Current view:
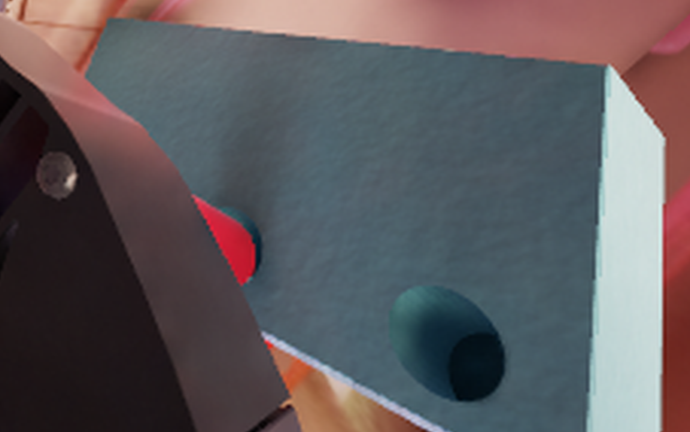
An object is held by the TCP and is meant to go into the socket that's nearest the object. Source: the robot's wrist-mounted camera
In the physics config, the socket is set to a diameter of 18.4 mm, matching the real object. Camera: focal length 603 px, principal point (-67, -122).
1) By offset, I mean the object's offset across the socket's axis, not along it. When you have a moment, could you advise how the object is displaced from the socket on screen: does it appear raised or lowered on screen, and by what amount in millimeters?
Lowered, 2 mm
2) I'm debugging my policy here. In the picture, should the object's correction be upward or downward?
Upward
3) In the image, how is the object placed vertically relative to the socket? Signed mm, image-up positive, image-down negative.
-2 mm
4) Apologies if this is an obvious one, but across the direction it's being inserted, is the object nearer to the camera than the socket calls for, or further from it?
nearer
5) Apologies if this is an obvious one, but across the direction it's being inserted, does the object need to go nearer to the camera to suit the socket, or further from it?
further
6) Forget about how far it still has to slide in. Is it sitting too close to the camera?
Yes
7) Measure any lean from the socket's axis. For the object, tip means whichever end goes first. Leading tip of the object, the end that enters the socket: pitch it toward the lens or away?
Toward the lens
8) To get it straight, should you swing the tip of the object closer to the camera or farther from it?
closer
